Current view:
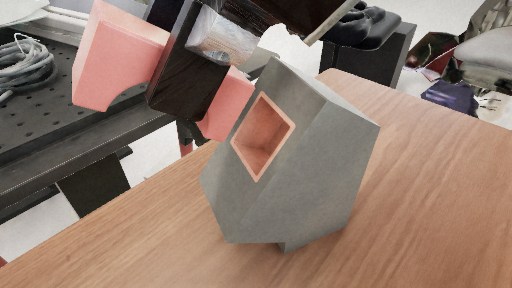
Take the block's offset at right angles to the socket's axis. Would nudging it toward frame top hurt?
Yes
